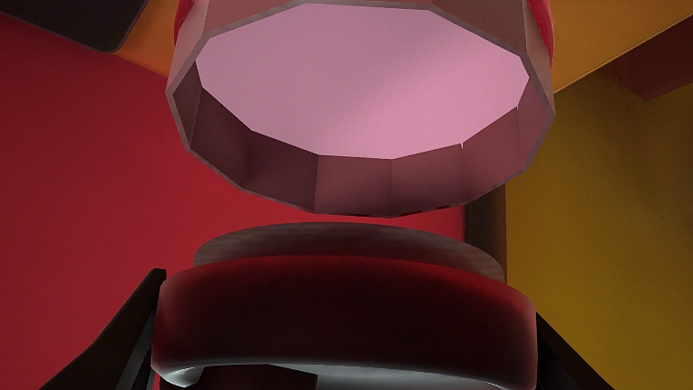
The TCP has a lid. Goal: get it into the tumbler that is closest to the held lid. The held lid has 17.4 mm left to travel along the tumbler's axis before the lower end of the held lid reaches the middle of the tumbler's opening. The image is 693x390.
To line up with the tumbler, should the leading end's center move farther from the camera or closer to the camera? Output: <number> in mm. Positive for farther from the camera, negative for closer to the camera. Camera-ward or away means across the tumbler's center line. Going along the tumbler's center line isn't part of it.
-33.3

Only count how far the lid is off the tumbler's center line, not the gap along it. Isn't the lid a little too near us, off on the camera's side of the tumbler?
No

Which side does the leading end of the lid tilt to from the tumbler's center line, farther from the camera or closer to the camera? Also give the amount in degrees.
closer, 7°

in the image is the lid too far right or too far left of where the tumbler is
too far left

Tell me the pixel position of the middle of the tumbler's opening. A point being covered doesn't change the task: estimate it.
[358, 132]

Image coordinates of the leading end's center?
[348, 272]

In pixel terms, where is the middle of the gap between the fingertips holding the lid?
[342, 302]

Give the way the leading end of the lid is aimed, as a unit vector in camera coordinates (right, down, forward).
[0.06, -0.93, 0.37]

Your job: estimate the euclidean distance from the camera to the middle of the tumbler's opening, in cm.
14.1 cm

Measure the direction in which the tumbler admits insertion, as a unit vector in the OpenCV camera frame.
[0.05, -0.88, 0.47]

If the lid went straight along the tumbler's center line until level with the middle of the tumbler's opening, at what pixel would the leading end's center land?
[351, 207]

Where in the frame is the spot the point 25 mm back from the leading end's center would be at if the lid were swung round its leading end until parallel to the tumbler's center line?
[342, 378]

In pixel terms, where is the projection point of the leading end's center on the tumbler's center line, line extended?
[354, 208]
